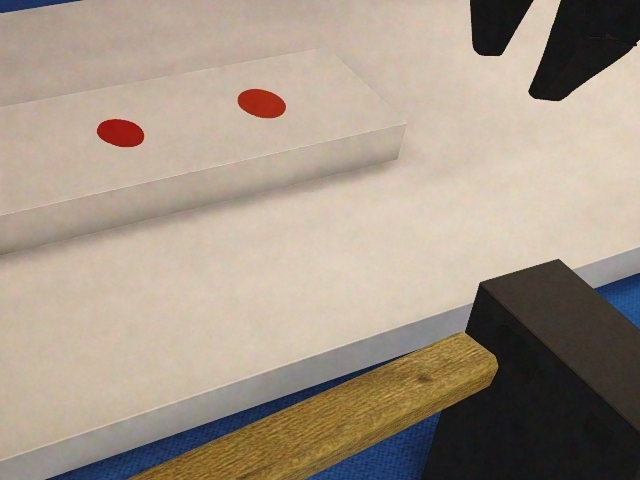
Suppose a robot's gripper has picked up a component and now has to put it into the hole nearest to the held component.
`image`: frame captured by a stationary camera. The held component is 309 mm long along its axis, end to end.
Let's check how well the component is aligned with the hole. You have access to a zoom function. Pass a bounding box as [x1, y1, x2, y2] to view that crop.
[220, 130, 570, 480]
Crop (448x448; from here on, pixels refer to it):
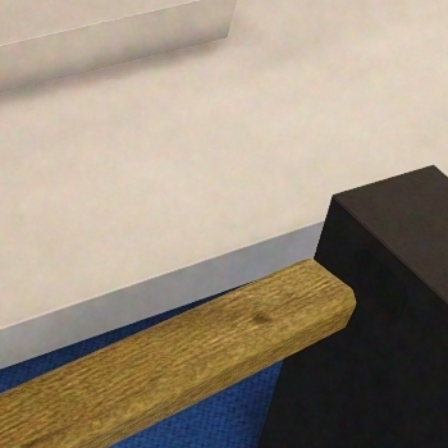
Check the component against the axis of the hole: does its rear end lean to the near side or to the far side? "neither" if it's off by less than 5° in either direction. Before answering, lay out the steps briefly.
If it were straight, the component would be seen about 53° from end-on
It's seen about 45° from end-on
Its rear end leans 53 - 45 = 8° to the near side, so its leading end points to the far side
Answer: near side
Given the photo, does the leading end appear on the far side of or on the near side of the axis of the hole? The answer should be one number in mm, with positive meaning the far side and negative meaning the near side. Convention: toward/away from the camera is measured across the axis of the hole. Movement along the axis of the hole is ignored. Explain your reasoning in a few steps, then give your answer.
Leading end at [325, 292], hole at [376, 288]
Gap along the axis ≈ 11.7 mm
Pushed straight in, it lands at [365, 279]
Its miss has a component of 6.5 px to the far side
Scale that way ≈ 2.85 px/mm
Offset = 6.5 / 2.85 = 2.3 mm
Answer: +2.3
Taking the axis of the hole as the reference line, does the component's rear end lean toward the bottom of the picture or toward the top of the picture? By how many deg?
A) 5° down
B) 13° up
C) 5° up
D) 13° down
A
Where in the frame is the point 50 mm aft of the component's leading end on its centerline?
[166, 369]
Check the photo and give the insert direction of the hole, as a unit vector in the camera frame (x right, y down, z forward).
[0.81, -0.21, 0.55]
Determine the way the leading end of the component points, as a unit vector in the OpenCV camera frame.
[0.70, -0.26, 0.66]
